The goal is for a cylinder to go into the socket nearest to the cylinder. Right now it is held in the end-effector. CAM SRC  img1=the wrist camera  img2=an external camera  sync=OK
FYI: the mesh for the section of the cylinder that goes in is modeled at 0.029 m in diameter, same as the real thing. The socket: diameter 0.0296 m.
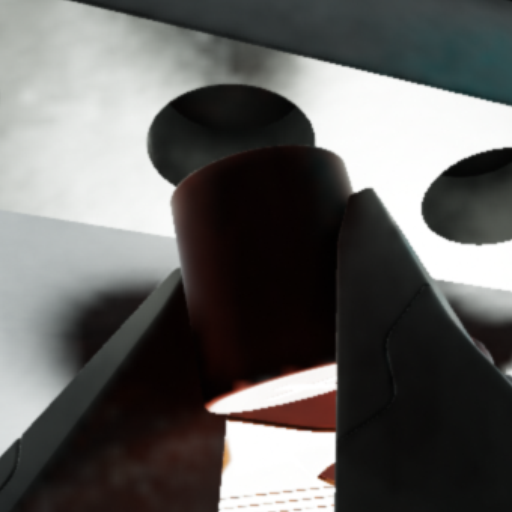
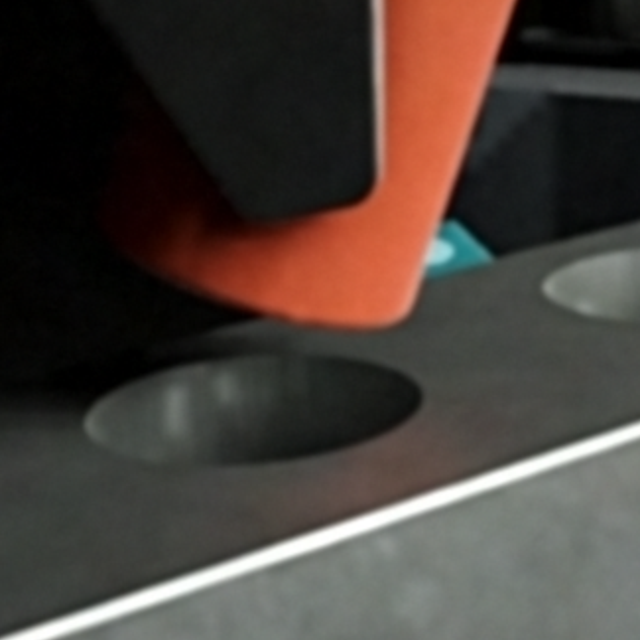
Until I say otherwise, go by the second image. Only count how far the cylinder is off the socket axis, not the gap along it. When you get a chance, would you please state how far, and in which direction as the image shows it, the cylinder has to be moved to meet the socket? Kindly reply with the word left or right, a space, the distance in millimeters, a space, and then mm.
left 1 mm
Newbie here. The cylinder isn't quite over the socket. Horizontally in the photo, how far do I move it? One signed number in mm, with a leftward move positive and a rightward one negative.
+1 mm
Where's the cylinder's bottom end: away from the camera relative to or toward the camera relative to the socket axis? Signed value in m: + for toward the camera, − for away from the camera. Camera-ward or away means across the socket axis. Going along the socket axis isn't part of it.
-0.005
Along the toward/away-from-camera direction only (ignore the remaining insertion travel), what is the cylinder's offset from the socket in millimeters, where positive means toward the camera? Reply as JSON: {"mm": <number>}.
{"mm": -5}
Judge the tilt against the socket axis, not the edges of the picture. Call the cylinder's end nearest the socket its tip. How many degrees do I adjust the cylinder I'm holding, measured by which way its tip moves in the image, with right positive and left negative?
21.5°
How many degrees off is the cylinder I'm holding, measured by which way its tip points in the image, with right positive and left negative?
-21.5°
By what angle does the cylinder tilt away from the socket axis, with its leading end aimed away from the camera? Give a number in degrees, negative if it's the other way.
3.8
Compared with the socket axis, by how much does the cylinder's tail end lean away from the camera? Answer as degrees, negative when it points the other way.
-3.8
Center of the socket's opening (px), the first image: x=232, y=147
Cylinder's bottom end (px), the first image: x=258, y=183
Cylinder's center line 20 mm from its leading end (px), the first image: x=285, y=303
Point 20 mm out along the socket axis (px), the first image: x=229, y=238
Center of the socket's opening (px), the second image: x=254, y=405
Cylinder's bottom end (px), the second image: x=253, y=264
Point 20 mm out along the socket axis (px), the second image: x=235, y=179
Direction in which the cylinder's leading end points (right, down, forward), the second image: [-0.31, 0.89, 0.34]
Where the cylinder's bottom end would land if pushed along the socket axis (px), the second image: x=263, y=386
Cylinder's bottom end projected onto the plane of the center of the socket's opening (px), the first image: x=258, y=135
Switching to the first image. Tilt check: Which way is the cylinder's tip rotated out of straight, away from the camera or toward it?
The tip is rotated 18.6° toward the camera.
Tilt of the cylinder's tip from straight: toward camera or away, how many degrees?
Toward, 18.6°
